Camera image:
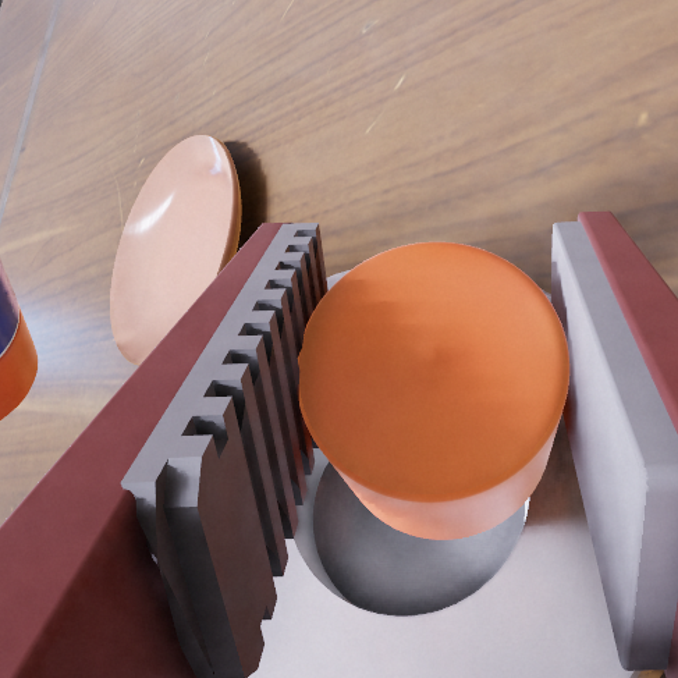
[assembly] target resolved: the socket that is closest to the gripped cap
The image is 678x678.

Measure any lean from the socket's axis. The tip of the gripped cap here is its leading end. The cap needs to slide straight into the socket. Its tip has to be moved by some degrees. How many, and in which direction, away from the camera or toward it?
3 degrees, toward the camera.
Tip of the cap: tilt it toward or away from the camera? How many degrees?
Toward, 3°
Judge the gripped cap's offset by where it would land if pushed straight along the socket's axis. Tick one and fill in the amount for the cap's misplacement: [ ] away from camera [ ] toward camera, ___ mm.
Away from camera, 3.9 mm
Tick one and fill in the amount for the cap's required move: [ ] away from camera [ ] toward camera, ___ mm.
Toward camera, 3.9 mm
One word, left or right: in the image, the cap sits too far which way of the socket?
right
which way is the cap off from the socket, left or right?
right
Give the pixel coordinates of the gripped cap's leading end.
(444,426)
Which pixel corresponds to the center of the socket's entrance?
(408,480)
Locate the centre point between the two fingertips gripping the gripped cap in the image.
(439,294)
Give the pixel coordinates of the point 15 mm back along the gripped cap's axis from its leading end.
(437,388)
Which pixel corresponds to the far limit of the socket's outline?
(380,372)
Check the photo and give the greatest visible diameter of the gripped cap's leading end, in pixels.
214
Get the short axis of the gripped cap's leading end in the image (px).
209
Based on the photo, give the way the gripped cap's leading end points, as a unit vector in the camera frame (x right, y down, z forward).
[0.03, 0.48, 0.88]
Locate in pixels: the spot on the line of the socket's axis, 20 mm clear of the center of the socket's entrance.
(388,430)
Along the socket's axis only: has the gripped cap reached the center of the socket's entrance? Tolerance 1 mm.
no
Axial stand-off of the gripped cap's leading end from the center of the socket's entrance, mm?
4.6 mm
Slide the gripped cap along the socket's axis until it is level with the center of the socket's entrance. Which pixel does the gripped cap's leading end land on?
(446,437)
